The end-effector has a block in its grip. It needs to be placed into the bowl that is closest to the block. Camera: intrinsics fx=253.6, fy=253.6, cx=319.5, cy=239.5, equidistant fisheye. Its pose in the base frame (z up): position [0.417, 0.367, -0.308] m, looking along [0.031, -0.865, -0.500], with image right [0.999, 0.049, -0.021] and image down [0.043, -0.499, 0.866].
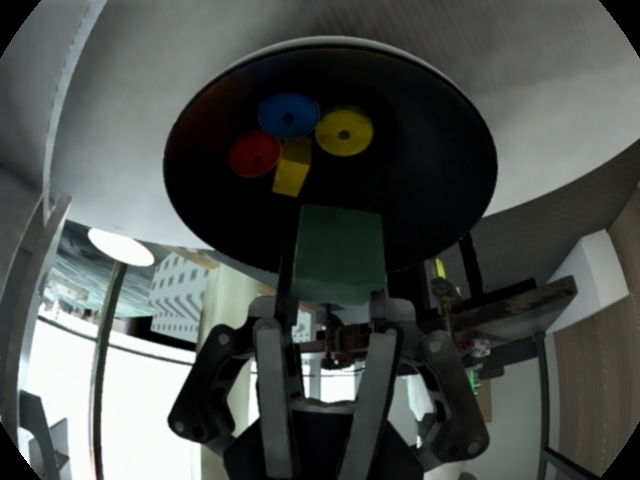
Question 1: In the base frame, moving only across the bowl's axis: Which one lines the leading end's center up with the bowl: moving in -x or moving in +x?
-x
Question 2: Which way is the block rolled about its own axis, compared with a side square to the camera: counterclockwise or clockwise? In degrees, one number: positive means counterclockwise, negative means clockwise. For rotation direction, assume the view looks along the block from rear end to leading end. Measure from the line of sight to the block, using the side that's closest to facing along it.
-10
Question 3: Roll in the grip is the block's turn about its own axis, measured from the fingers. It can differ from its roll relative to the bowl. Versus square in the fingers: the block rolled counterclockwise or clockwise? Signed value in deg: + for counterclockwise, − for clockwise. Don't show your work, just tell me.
-14
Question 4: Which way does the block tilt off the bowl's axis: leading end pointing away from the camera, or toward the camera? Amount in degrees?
0 degrees
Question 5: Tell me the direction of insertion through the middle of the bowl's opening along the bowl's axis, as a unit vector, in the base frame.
[0.00, 0.00, -1.00]
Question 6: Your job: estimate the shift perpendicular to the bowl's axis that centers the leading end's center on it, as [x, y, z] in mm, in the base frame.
[-2.9, 0.3, 0.0]
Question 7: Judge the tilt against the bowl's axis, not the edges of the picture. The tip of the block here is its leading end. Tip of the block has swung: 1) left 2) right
2
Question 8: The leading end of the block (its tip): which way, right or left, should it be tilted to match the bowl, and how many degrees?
Left, 2°
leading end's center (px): (336, 225)
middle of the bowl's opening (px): (330, 219)
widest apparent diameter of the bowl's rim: 329 px
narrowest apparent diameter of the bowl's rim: 228 px
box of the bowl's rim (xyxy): [166, 50, 494, 279]
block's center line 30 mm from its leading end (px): (334, 282)
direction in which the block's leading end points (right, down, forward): [0.06, -0.86, 0.50]
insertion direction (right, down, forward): [0.02, -0.87, 0.50]
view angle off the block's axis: 57 degrees
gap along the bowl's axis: 3.8 mm
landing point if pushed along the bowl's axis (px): (336, 219)
